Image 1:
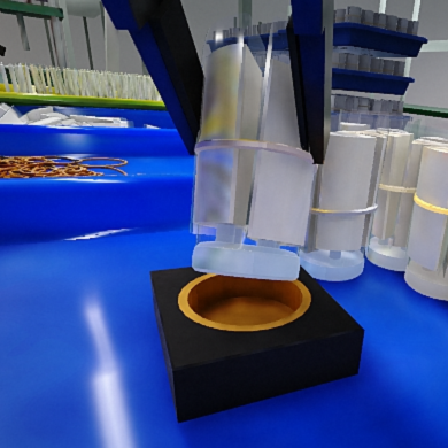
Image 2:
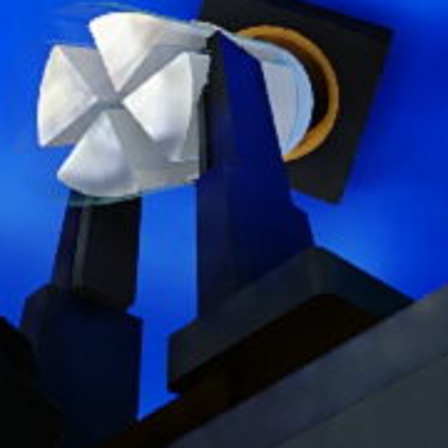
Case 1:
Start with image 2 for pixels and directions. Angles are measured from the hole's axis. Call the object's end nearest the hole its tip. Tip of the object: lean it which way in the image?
Left

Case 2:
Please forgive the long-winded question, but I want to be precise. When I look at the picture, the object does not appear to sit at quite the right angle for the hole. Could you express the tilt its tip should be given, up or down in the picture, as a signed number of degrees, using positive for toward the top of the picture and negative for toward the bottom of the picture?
+18°
